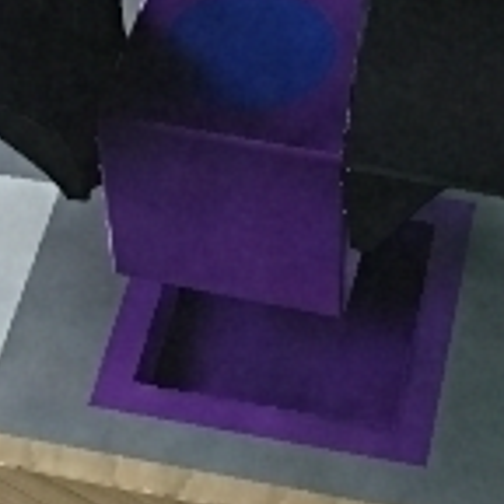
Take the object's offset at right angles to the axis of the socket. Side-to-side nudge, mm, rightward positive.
3.0 mm
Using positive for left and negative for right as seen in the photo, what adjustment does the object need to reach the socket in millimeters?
-3.0 mm
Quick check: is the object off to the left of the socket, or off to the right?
It's off to the left.
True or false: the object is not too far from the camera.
False
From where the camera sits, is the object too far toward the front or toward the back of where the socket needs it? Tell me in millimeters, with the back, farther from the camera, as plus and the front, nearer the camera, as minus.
+3.7 mm
